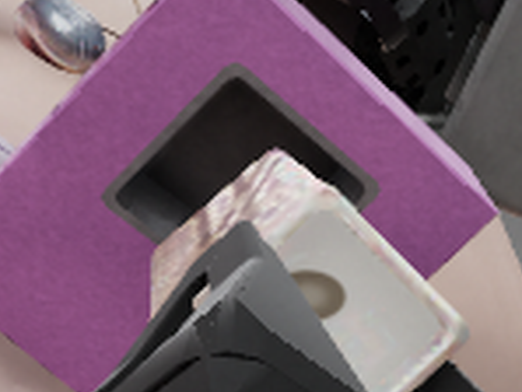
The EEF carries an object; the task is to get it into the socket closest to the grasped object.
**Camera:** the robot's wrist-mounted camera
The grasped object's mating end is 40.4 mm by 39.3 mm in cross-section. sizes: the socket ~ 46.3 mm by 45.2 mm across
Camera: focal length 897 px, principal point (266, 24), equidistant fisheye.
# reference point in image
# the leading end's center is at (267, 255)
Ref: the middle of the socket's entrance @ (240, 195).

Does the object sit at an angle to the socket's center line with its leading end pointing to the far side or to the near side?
Far side

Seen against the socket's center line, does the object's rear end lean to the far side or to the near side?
Near side

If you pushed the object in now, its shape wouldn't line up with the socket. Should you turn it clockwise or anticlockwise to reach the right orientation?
Turn it anticlockwise.

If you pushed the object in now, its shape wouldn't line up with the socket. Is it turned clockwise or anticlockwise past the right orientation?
It's turned clockwise past it.

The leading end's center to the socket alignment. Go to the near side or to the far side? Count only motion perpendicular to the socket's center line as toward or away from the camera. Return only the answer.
Near side
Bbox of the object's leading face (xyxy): [148, 139, 380, 360]
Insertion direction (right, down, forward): [-0.01, -0.18, 0.98]
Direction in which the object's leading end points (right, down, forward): [-0.18, -0.08, 0.98]
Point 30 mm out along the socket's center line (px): (238, 245)
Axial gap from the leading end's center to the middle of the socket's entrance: 26.3 mm
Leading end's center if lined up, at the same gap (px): (238, 238)
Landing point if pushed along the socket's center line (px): (265, 210)
